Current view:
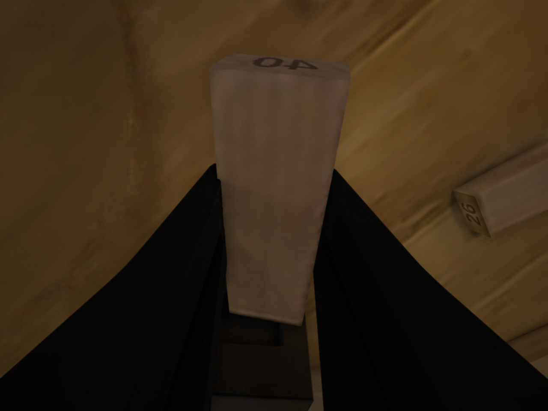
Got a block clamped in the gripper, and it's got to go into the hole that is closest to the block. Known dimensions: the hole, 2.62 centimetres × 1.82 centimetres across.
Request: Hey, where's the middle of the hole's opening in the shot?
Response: (245, 317)
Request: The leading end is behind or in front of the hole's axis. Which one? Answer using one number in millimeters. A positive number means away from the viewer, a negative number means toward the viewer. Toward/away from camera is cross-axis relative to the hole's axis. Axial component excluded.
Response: -1.4
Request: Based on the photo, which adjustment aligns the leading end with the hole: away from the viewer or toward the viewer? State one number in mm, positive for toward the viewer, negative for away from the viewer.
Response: -1.4
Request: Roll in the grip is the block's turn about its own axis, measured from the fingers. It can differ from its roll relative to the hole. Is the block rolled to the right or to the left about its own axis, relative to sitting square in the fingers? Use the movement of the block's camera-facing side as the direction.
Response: Left
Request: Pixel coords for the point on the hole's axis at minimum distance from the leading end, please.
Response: (249, 292)
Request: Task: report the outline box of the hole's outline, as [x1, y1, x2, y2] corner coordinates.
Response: [201, 291, 284, 346]
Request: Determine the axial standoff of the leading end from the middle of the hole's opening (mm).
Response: 13.9 mm
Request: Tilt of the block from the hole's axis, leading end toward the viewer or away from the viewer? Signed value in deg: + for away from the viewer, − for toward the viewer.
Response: 1
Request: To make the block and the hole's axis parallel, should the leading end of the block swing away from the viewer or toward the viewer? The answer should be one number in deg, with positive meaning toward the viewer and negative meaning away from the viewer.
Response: 1
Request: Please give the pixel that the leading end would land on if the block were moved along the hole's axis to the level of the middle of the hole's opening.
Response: (263, 324)
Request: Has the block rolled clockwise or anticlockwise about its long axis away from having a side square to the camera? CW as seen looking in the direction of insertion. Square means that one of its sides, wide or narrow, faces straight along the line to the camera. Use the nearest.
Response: Clockwise
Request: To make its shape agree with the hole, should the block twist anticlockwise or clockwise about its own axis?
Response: Anticlockwise
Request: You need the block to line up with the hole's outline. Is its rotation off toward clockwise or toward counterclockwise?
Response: It's off toward clockwise.
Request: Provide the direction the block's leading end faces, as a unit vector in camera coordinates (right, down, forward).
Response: [-0.05, 0.79, 0.61]
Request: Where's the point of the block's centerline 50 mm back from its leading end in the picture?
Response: (278, 152)
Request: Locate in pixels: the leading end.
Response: (269, 300)
